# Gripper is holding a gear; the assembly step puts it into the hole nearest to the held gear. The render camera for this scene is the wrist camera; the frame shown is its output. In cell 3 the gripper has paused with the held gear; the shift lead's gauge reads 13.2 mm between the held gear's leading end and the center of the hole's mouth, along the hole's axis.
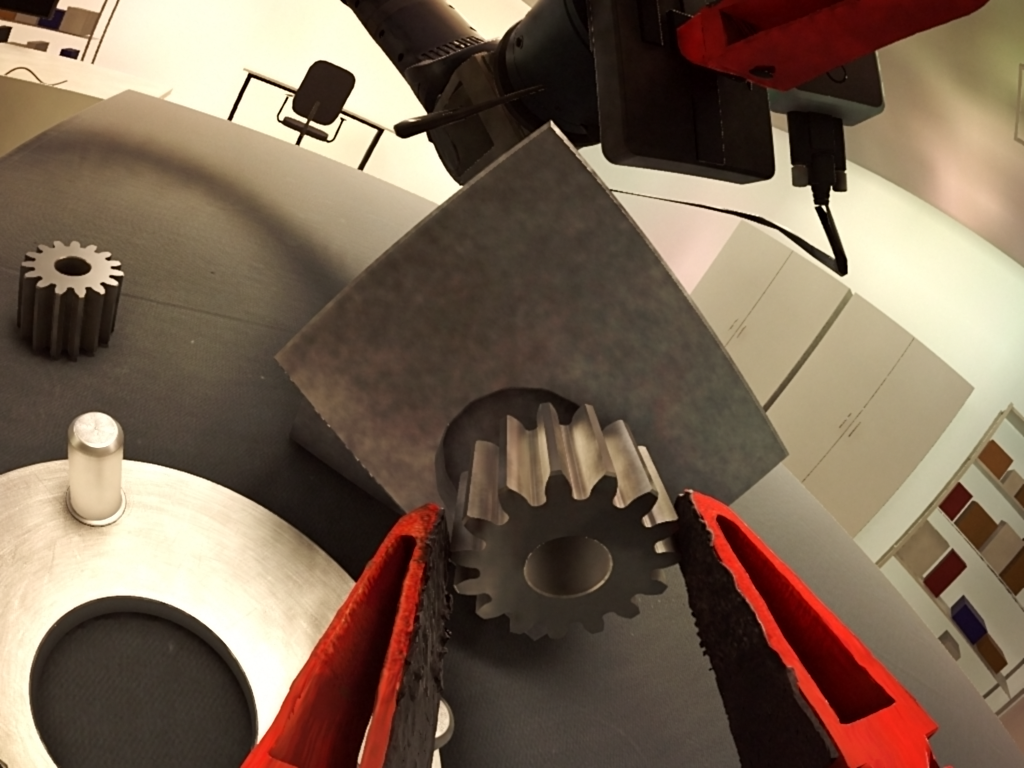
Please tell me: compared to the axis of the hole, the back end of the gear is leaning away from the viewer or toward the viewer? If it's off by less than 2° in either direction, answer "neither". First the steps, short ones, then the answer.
Leading end at (556, 488)
20 mm back along its center line: (565, 548)
If it were straight, that would be at (566, 529)
The difference has a component of 20.3 px away from the viewer
At about 4.65 px/mm, that's 20.3 / 4.65 = 4.4 mm
Its back end leans asin(4.4 / 20) = 13° that way, so its leading end points toward the viewer
Answer: away
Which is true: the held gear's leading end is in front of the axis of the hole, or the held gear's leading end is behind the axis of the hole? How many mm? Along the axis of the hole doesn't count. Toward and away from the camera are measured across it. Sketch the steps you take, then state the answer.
Leading end at (556, 488), hole at (521, 472)
Gap along the axis ≈ 13.2 mm
Pushed straight in, it lands at (552, 467)
Its miss has a component of 1.0 px toward the viewer
Scale that way ≈ 3.79 px/mm
Offset = 1.0 / 3.79 = 0.3 mm
Answer: 0.3 mm in front
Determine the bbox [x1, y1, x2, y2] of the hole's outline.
[435, 386, 608, 547]
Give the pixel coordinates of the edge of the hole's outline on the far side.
(532, 548)
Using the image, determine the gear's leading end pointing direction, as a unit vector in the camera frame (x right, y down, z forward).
[-0.01, -0.39, 0.92]
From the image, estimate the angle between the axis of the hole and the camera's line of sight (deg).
21
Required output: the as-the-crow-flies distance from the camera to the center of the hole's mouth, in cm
12.1 cm
